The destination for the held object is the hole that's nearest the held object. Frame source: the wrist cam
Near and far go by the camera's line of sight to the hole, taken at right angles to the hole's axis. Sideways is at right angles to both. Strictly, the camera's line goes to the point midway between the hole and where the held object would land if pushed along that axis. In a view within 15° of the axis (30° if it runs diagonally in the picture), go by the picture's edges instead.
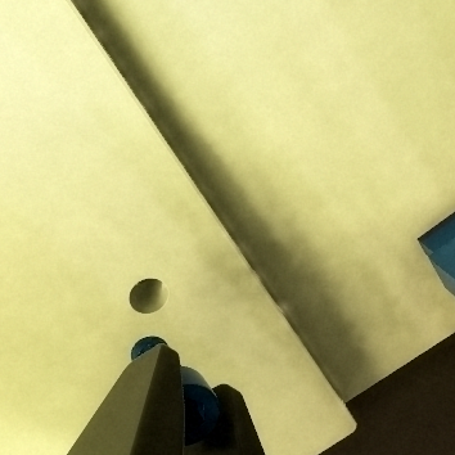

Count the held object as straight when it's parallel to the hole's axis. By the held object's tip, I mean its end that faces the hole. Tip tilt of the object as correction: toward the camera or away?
As correction, the tip should be tilted 8° toward the camera.
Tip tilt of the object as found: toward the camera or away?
As found, the tip is tilted 8° away from the camera.
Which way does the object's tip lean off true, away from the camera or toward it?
Away
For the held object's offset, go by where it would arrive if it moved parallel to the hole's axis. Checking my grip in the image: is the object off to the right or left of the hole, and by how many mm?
Left, 4.9 mm
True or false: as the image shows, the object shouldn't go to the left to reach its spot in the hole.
True
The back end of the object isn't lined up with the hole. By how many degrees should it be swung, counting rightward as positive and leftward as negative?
-4°
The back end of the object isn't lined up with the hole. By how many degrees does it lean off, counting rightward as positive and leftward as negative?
+4°
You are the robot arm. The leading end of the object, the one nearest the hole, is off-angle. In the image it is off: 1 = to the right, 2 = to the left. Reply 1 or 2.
2
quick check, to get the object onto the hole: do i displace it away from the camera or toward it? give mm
toward the camera, 1.8 mm
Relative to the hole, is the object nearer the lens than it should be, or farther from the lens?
Farther
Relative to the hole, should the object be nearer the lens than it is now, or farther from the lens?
Nearer
